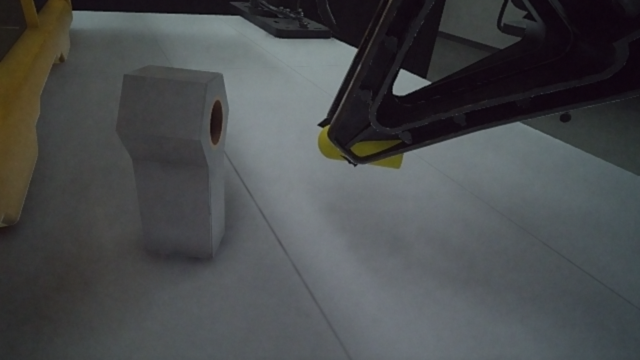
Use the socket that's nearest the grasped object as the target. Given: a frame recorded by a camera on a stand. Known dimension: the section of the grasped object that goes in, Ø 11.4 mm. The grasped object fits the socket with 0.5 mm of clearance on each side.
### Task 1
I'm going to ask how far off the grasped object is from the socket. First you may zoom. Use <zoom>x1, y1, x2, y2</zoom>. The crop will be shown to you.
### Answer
<zoom>180, 10, 480, 310</zoom>
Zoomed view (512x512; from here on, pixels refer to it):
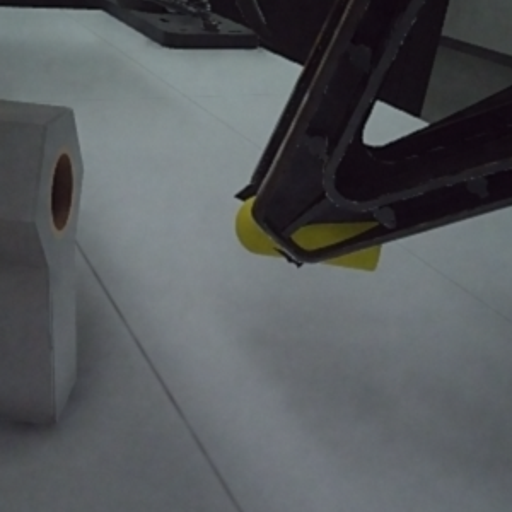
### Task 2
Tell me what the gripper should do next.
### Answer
Tilt the grasped object's tail end 6 deg away from the viewer, pivoting on its leading end. Move the grasped object 2 mm toward the top of the picture and 9 mm toward the viewer. Then guide it straight in.
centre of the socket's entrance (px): (62, 192)
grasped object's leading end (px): (235, 222)
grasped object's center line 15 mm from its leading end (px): (321, 230)
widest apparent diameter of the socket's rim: 78 px
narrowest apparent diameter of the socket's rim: 21 px
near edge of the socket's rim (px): (51, 190)
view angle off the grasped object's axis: 84 deg
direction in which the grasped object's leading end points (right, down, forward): [-0.99, -0.09, 0.08]
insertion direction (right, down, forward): [-0.99, -0.11, -0.02]
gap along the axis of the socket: 28 mm
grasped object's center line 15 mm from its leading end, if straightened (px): (320, 232)
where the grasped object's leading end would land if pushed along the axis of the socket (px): (75, 205)
